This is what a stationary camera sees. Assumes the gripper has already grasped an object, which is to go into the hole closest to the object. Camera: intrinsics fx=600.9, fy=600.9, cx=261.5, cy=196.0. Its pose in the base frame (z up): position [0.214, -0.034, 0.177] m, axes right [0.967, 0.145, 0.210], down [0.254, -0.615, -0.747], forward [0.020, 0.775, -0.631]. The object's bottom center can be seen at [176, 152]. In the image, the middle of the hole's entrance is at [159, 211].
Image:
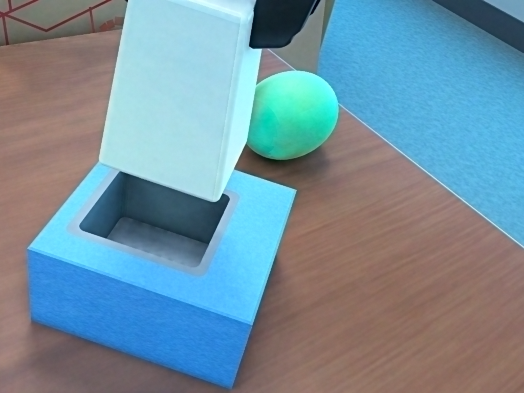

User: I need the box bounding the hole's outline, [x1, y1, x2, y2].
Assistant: [76, 161, 231, 269]

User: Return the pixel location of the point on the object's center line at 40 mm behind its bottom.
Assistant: [197, 34]

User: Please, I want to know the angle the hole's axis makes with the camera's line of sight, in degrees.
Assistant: 47°

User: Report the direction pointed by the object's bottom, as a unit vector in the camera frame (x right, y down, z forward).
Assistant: [-0.22, 0.73, 0.64]

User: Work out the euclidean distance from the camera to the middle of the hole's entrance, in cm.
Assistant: 21.0 cm

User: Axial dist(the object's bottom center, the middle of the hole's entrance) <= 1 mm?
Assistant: no

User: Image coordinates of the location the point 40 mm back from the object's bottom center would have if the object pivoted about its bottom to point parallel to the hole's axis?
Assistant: [195, 32]

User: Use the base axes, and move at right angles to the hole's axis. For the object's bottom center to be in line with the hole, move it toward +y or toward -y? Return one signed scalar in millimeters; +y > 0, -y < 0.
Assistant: 5

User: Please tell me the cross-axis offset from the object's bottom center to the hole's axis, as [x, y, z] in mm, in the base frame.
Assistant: [-3.8, 4.5, 0.0]

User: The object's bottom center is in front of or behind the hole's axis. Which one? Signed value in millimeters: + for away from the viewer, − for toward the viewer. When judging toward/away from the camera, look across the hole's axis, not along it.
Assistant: -5

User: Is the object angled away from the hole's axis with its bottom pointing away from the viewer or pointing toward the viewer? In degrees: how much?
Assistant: away, 1°

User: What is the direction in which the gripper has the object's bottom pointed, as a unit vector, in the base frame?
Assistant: [-0.02, 0.01, -1.00]

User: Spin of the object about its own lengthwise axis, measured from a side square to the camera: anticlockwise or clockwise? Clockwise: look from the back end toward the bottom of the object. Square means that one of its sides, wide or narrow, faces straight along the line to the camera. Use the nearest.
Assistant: clockwise

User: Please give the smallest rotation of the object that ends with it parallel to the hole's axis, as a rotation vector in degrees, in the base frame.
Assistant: [-1, -1, 0]

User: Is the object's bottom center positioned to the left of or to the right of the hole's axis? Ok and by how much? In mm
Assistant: right, 3 mm

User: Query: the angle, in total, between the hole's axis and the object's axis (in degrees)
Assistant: 1°
